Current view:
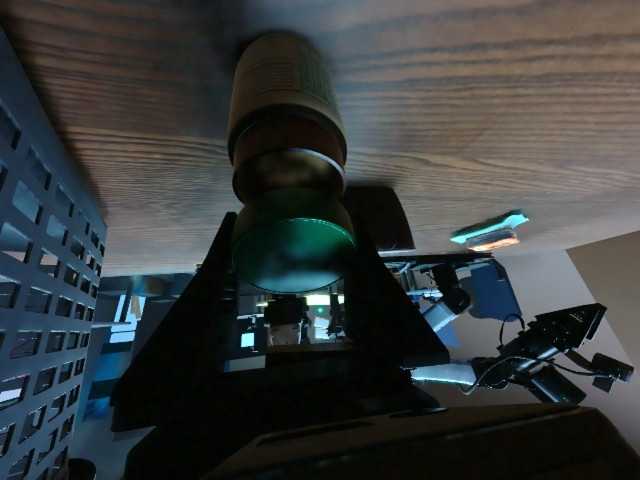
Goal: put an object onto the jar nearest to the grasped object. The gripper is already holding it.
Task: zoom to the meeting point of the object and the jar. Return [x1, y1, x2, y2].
[210, 90, 400, 280]
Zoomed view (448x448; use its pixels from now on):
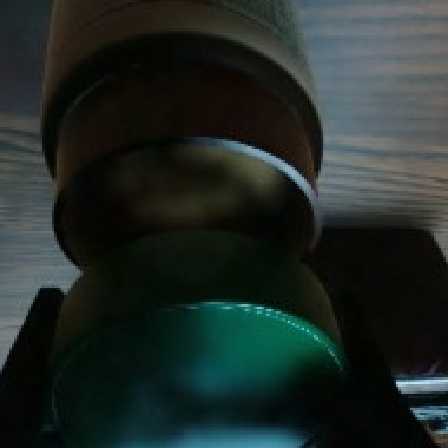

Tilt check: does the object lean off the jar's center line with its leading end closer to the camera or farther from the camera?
Farther

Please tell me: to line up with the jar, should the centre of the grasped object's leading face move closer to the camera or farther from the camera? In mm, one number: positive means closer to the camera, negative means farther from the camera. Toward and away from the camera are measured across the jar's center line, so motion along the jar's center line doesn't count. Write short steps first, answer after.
Leading end at (201,345), jar at (193,241)
Gap along the axis ≈ 17.9 mm
Pushed straight on, it lands at (198,283)
Its miss has a component of 42.0 px farther from the camera
Scale that way ≈ 2.26 px/mm
Offset = 42.0 / 2.26 = 18.6 mm
=> 18.6

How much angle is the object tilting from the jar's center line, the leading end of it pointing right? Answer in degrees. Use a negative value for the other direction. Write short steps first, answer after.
Leading end at (201,345)
20 mm back along its center line: (205,411)
If it were straight, that would be at (206,423)
The difference has a component of 0.3 px left
At about 4.4 px/mm, that's 0.3 / 4.4 = 0.1 mm
Its tail end leans asin(0.1 / 20) = 0° that way
=> 0

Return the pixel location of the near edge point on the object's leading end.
(195,229)

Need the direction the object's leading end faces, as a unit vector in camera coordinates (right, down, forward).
[-0.12, -0.74, 0.66]

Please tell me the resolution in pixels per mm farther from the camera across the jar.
2.6

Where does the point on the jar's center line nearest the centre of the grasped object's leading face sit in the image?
(197,311)
